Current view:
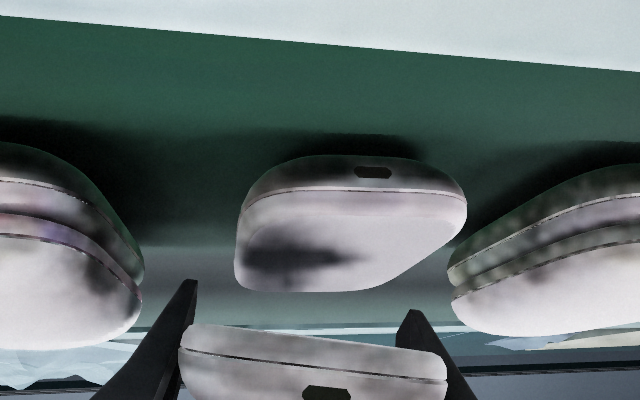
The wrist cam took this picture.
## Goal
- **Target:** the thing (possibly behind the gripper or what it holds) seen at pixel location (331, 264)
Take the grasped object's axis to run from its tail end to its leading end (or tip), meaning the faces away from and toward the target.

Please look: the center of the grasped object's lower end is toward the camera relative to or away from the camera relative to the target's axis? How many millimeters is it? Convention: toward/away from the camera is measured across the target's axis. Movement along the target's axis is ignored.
Toward, 9.3 mm
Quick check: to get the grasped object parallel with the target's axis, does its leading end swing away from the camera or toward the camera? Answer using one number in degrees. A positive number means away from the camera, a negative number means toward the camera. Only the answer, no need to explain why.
6
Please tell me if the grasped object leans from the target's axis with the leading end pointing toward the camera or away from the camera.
Toward
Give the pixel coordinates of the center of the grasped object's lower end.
(299, 335)
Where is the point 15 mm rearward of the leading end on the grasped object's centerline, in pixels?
(292, 394)
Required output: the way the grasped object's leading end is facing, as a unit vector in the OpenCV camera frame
[0.12, -0.96, 0.25]
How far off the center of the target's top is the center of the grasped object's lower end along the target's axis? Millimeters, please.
21.2 mm
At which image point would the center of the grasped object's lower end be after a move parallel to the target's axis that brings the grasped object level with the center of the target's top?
(297, 258)
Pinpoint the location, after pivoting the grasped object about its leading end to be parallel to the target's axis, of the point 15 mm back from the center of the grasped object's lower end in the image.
(301, 395)
